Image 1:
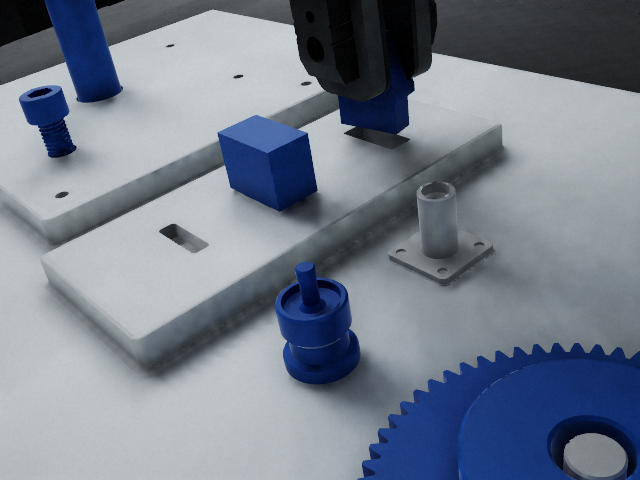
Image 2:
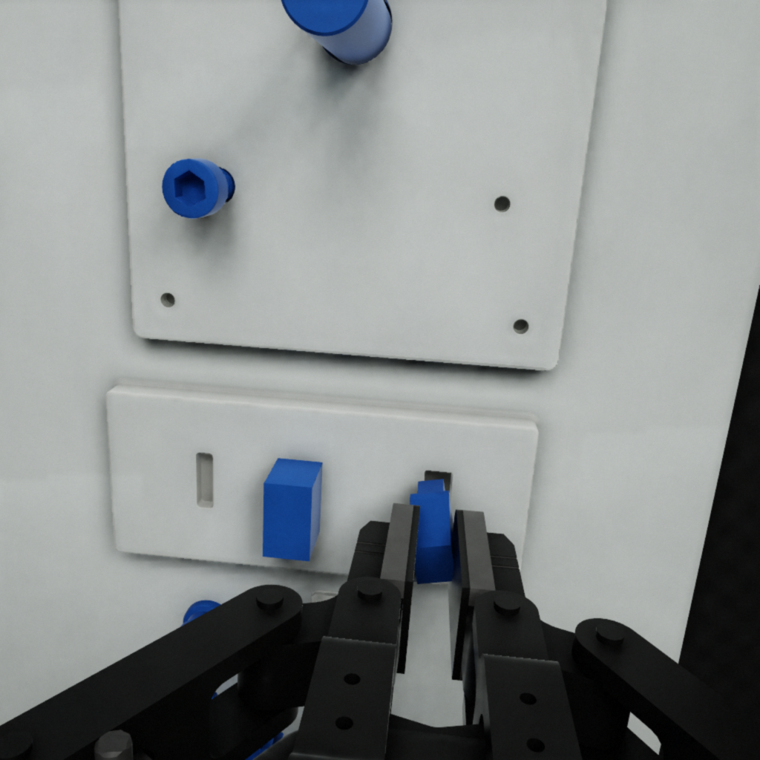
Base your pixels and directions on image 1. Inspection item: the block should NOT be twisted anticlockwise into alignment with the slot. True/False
True
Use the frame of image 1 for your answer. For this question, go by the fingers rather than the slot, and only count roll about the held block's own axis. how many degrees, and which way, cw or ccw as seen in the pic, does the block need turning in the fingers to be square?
12° cw
